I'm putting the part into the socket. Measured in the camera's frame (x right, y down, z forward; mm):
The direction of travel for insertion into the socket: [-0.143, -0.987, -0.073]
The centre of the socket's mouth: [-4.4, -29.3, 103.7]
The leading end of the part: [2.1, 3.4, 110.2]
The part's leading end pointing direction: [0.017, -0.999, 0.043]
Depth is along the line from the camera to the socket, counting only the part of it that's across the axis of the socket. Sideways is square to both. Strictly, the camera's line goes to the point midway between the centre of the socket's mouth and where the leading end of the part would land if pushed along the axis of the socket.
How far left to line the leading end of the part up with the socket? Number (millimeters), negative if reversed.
1.7
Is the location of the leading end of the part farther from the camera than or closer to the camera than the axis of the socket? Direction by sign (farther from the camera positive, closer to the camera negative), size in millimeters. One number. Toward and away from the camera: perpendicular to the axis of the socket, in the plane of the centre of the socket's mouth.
4.0
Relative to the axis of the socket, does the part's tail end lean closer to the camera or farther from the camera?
closer
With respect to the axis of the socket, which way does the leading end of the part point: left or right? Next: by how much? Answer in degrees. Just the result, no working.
right, 9 deg
